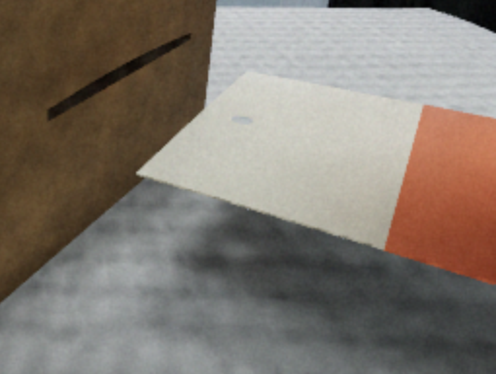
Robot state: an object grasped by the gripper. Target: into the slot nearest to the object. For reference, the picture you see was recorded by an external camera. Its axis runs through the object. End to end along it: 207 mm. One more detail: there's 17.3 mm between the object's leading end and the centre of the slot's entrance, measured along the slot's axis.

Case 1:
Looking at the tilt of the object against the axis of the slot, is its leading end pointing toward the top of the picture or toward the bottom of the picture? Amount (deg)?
1° up
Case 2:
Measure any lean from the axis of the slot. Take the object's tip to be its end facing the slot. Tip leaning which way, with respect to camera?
Toward the camera.
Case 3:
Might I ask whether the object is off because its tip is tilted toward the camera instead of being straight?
Yes
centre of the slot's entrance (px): [132, 66]
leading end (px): [202, 112]
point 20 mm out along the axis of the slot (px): [217, 82]
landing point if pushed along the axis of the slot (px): [130, 96]
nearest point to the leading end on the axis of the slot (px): [205, 80]
